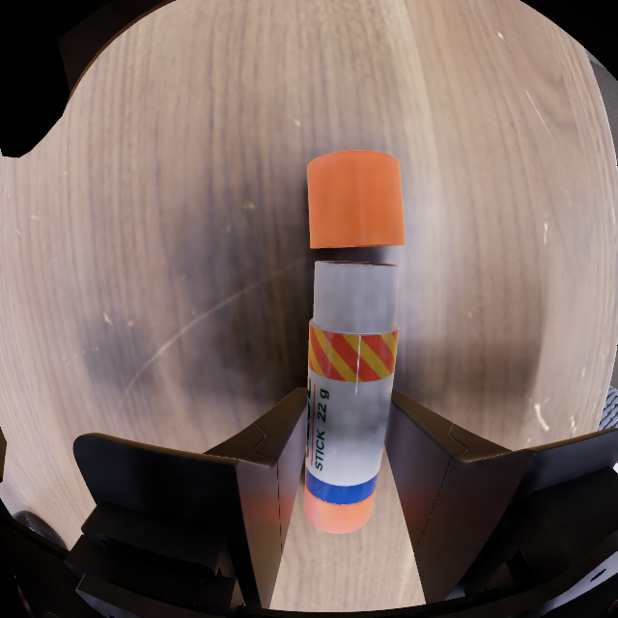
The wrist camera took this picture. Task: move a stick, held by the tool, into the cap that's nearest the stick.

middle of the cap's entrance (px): (358, 246)
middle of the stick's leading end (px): (357, 263)
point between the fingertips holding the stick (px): (339, 402)
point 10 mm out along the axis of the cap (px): (359, 280)
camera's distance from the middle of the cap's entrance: 9.1 cm
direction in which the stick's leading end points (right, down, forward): [0.03, -0.98, -0.19]
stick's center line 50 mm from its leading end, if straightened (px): (359, 417)
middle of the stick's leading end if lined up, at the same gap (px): (358, 263)
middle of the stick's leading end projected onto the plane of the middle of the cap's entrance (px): (356, 246)

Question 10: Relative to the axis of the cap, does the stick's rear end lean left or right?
left

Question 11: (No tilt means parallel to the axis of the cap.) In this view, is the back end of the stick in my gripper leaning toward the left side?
Yes

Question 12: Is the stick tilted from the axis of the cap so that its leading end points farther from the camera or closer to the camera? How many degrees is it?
0 degrees

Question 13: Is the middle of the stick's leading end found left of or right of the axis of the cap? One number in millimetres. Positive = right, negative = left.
-0.4

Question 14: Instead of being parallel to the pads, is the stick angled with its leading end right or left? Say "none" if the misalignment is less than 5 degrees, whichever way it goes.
none
